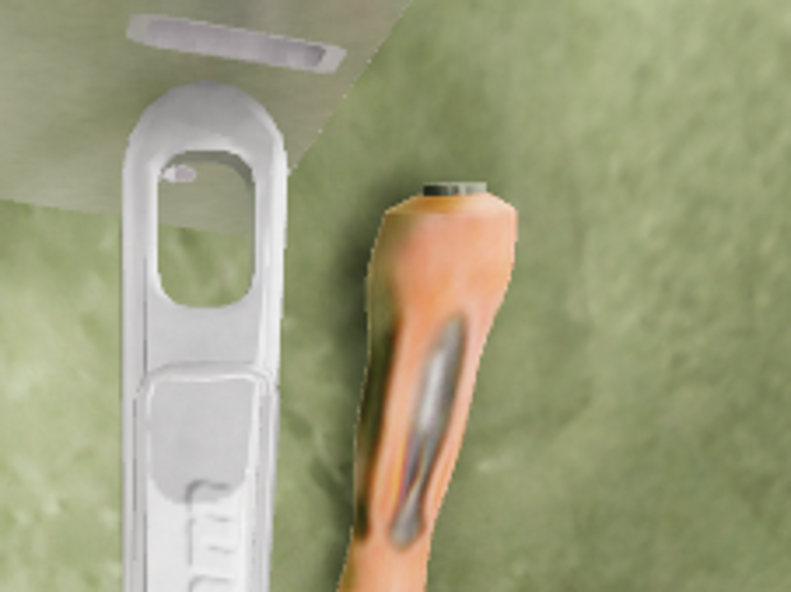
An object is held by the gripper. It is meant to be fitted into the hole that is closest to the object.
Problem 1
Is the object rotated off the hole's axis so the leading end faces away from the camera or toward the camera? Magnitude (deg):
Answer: away, 3 degrees

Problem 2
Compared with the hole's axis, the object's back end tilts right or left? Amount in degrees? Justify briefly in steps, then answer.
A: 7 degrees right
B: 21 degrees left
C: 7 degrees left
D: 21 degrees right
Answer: Leading end at (204, 87)
50 mm back along its center line: (195, 446)
If it were straight, that would be at (153, 448)
The difference has a component of 41.1 px right
At about 6.48 px/mm, that's 41.1 / 6.48 = 6.3 mm
Its back end leans asin(6.3 / 50) = 7° that way, so its leading end points left
Final answer: A

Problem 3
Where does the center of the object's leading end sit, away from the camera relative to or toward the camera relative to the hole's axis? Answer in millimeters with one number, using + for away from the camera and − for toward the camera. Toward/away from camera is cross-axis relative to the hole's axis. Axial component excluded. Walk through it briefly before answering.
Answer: Leading end at (204, 87), hole at (235, 44)
Gap along the axis ≈ 4.2 mm
Pushed straight in, it lands at (209, 54)
Its miss has a component of 12.3 px away from the camera
Scale that way ≈ 4.12 px/mm
Offset = 12.3 / 4.12 = 3.0 mm
Final answer: 3.0
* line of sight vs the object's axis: 61 degrees
